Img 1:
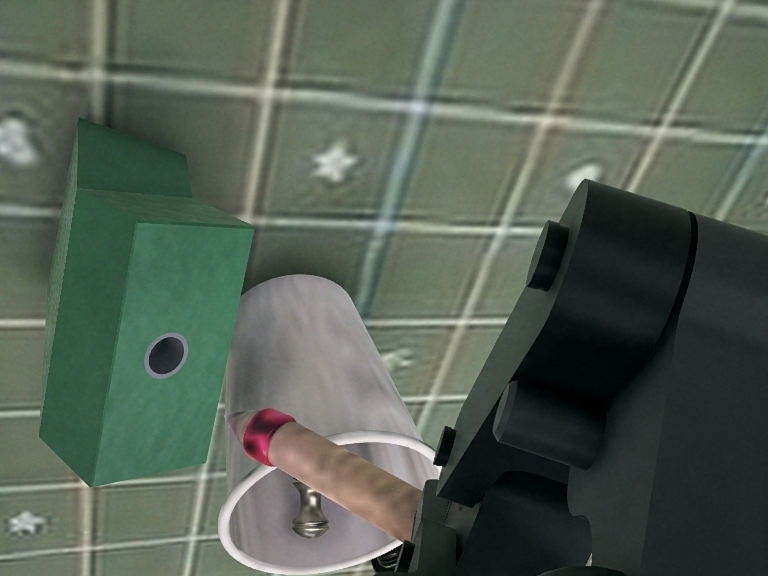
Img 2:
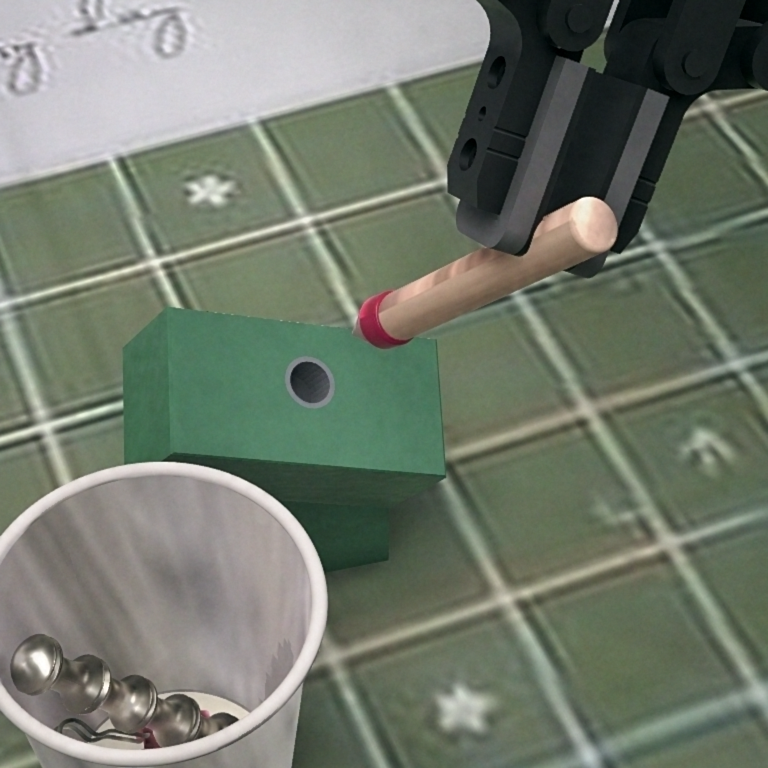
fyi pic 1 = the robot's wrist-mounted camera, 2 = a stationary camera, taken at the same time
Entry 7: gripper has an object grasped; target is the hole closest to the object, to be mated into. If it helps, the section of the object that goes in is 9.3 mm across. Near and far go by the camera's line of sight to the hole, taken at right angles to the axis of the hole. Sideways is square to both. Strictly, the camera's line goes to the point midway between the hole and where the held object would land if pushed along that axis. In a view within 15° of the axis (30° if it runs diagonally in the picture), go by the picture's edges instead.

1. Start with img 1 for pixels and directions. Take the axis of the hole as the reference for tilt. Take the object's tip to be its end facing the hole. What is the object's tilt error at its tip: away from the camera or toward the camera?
The tip is off by 4° toward the camera.

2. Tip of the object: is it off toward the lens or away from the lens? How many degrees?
Toward the lens, 4°

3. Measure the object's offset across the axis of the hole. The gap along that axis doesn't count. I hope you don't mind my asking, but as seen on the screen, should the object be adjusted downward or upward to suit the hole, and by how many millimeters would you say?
Upward, 3.4 mm

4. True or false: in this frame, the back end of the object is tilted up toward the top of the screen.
True

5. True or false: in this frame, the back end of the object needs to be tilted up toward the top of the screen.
False

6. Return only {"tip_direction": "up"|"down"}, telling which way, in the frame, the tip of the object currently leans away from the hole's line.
{"tip_direction": "down"}
